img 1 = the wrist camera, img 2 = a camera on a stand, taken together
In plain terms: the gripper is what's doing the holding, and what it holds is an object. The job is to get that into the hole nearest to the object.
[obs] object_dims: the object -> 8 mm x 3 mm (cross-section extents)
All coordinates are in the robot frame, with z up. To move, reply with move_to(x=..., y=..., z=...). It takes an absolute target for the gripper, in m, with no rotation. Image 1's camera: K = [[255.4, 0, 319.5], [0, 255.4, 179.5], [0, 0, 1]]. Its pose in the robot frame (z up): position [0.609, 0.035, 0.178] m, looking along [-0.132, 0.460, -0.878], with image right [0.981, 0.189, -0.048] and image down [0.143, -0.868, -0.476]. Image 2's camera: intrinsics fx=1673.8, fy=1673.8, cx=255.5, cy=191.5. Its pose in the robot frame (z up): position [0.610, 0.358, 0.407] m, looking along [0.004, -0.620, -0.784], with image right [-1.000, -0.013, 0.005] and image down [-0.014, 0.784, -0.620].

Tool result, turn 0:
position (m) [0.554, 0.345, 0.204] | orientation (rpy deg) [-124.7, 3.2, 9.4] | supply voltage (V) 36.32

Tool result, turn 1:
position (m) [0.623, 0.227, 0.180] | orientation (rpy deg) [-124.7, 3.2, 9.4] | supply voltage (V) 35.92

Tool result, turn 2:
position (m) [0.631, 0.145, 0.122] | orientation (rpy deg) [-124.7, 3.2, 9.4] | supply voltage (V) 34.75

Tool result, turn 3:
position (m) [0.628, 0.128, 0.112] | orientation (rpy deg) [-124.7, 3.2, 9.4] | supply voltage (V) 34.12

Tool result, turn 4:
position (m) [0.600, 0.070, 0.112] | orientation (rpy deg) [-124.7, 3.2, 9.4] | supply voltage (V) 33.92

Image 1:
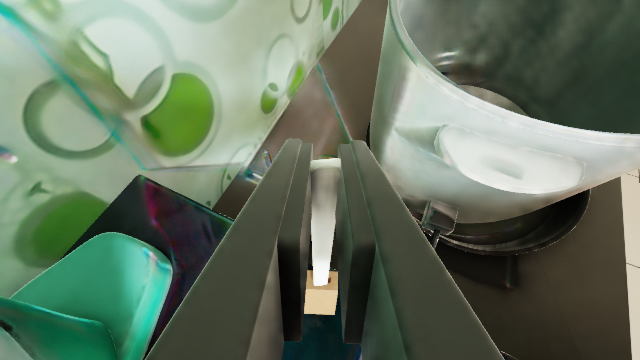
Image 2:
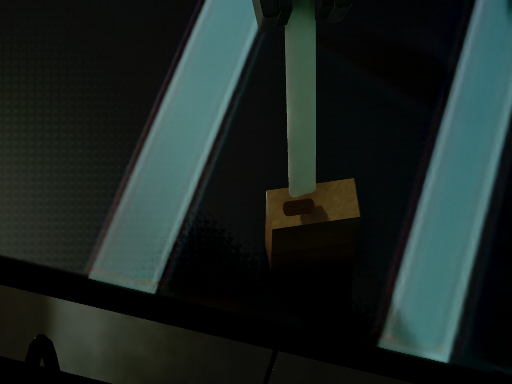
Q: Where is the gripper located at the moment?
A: [0.600, 0.070, 0.112]
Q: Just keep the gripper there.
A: move_to(x=0.600, y=0.070, z=0.112)
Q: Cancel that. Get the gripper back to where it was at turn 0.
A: move_to(x=0.554, y=0.345, z=0.204)
